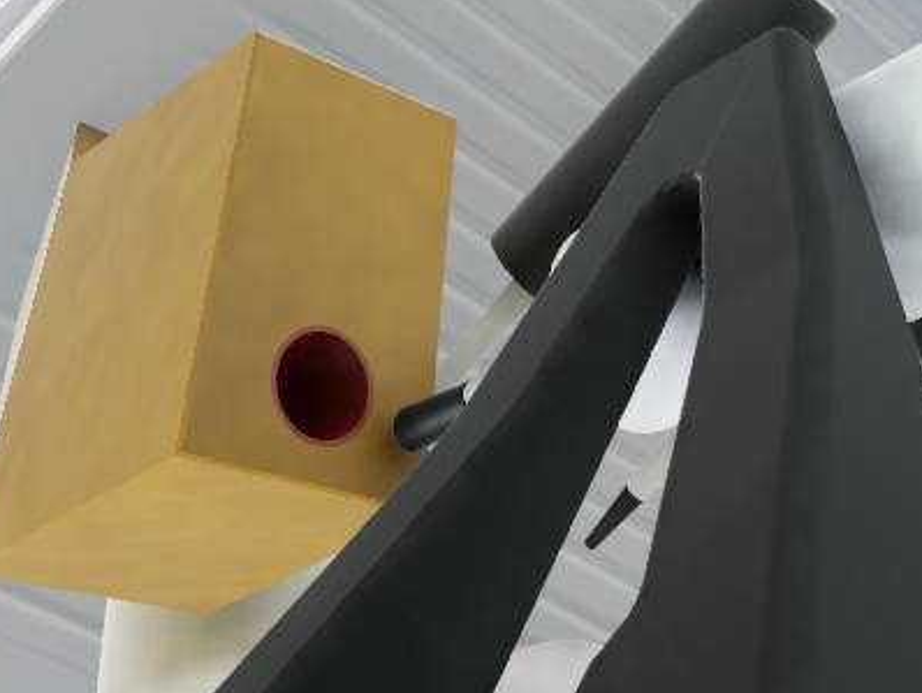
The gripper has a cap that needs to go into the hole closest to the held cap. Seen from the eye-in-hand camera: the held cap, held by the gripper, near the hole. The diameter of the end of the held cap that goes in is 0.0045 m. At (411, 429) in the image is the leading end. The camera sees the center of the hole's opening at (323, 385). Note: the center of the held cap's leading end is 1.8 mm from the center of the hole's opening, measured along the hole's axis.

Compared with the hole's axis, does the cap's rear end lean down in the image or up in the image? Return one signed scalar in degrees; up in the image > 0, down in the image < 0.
0
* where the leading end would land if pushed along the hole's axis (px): (399, 435)

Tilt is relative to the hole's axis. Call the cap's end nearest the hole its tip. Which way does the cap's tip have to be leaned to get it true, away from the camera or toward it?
Toward

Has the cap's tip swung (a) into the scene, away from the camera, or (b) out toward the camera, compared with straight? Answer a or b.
a

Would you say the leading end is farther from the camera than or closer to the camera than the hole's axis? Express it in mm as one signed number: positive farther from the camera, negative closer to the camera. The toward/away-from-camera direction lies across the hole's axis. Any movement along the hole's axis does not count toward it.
6.1
